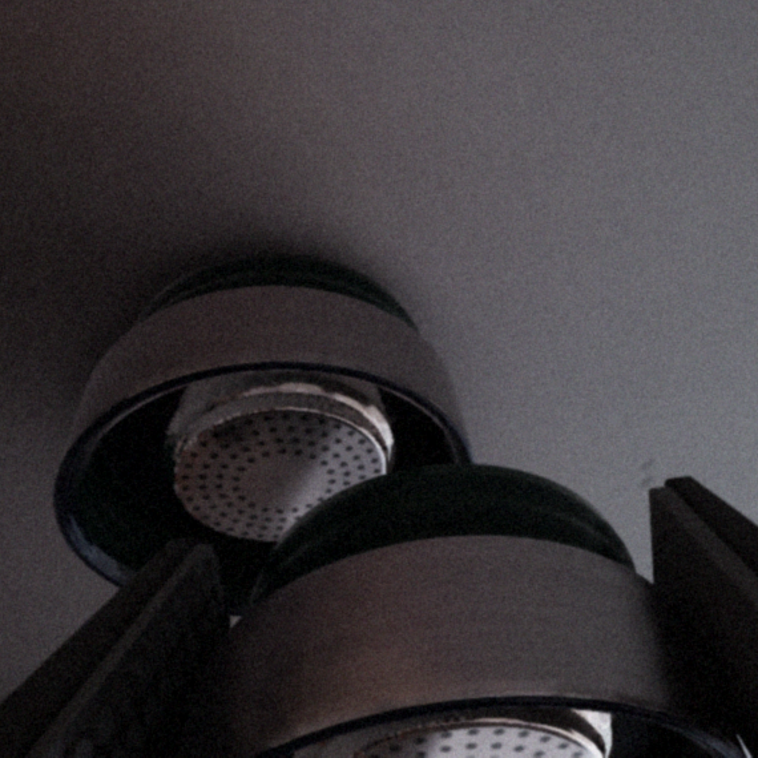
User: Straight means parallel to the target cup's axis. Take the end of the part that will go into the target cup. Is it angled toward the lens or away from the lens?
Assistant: Away from the lens
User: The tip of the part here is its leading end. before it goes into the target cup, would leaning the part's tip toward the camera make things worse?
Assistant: no
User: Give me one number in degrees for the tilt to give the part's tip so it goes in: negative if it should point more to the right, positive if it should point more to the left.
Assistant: +7°
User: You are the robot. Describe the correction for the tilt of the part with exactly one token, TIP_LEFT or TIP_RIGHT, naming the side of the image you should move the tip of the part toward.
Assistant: TIP_LEFT
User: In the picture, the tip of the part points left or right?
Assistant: right
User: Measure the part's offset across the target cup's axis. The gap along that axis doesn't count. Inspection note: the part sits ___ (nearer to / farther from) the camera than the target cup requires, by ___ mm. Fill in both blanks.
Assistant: Farther from, 4 mm
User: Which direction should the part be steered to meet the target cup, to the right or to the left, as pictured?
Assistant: It should be steered to the left.
